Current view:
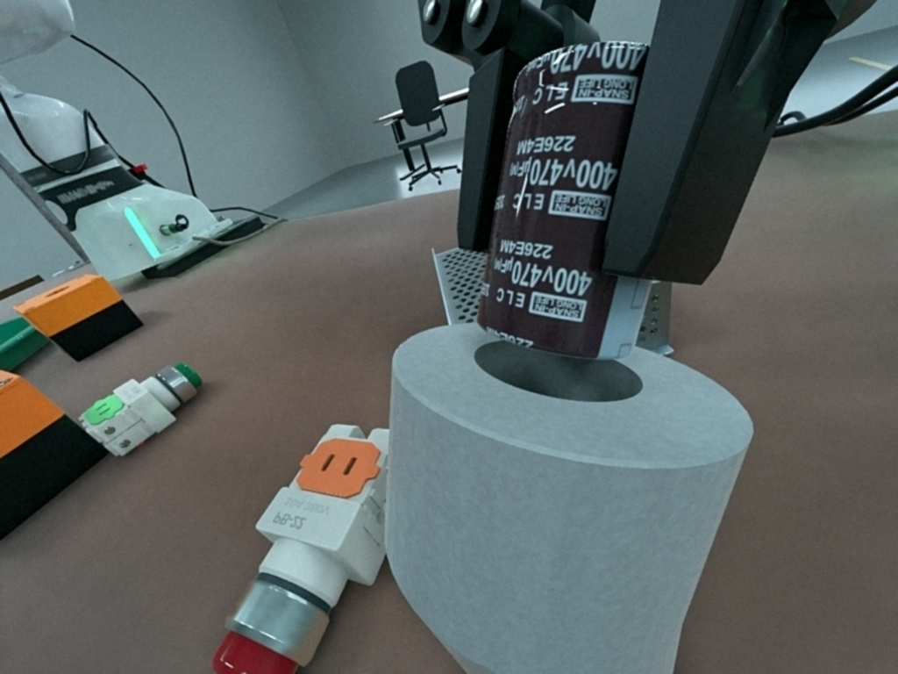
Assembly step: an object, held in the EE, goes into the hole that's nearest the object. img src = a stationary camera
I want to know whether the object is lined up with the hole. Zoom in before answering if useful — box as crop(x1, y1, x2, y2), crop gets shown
crop(220, 0, 770, 550)
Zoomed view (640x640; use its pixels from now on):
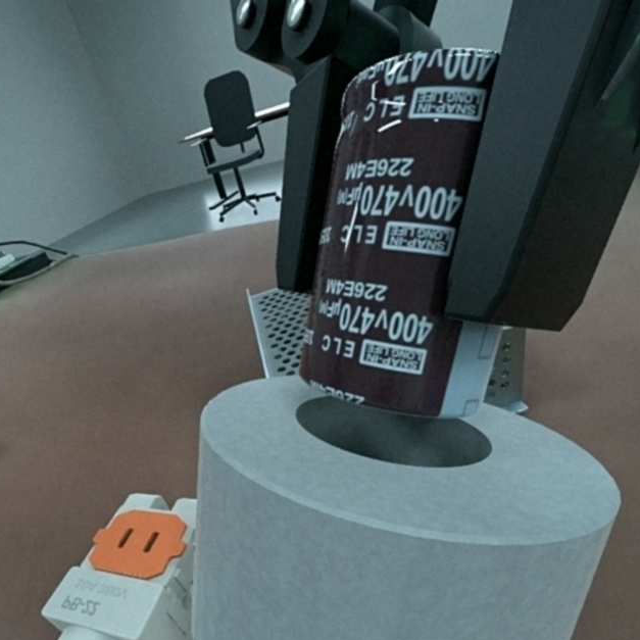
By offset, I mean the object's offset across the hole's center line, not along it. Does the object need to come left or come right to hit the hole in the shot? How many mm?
Right, 2 mm
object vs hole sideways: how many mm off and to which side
2 mm, left
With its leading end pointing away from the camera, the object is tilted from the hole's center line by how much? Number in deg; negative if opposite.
-3.7
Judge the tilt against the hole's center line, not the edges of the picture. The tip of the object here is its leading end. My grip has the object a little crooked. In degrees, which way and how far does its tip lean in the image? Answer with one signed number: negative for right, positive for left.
2.1°
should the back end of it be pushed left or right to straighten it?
left
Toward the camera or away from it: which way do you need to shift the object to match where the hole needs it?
Toward
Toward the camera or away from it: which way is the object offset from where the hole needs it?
Away
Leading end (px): [384, 391]
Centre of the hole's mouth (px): [388, 423]
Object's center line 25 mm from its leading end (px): [415, 246]
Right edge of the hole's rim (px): [490, 442]
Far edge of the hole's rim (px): [392, 398]
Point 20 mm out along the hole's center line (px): [409, 312]
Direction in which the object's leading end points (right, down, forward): [-0.14, 0.96, 0.24]
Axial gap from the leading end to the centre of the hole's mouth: 6 mm
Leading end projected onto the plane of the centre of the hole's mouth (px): [379, 420]
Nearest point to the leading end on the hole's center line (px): [394, 394]
